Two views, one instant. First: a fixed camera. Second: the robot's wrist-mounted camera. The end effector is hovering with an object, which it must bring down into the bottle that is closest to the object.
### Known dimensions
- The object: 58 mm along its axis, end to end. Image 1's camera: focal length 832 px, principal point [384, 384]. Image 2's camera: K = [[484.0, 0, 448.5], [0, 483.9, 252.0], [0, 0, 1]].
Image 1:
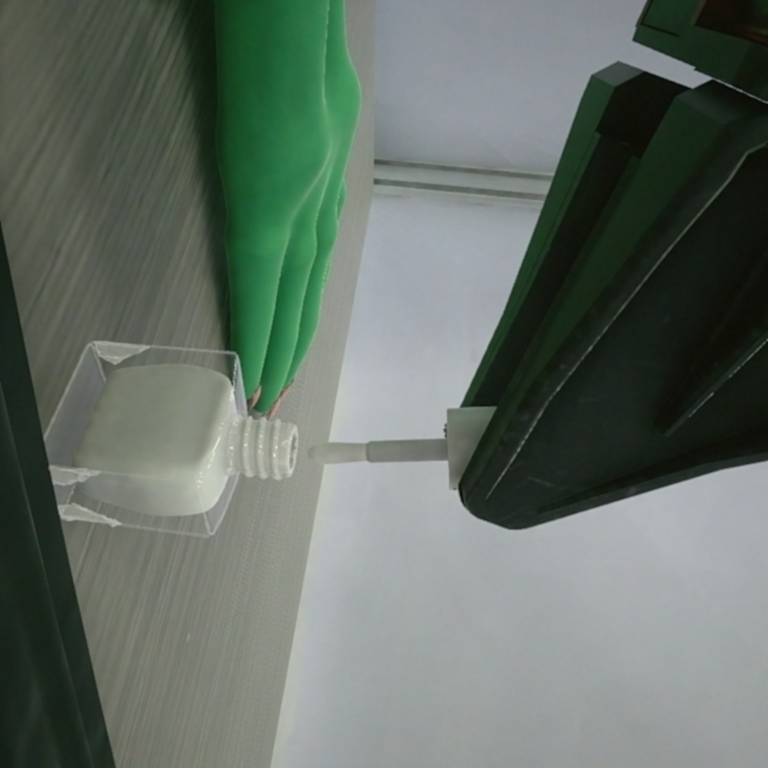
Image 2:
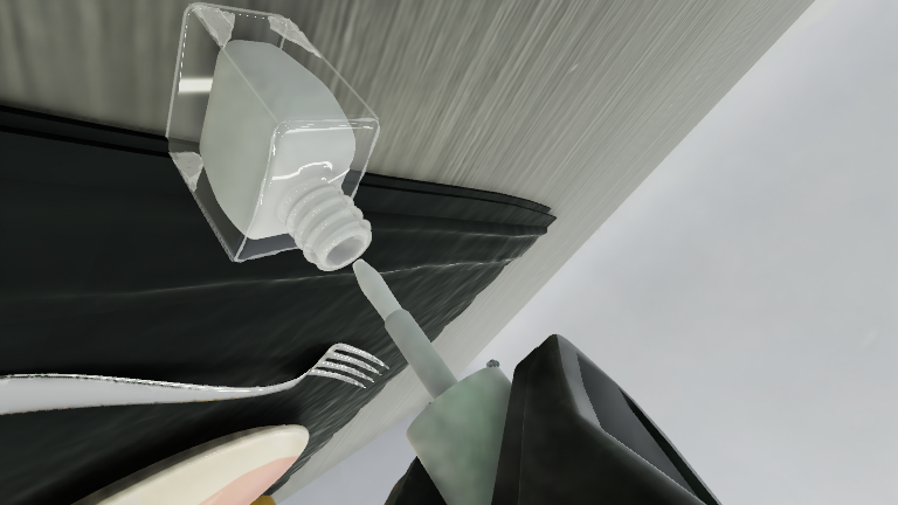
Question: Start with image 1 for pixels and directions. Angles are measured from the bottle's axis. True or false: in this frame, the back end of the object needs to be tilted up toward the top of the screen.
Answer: False
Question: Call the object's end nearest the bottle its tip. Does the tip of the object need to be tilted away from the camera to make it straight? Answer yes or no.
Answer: no
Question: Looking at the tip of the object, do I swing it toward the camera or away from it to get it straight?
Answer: Toward
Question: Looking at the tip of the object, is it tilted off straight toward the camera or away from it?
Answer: Away
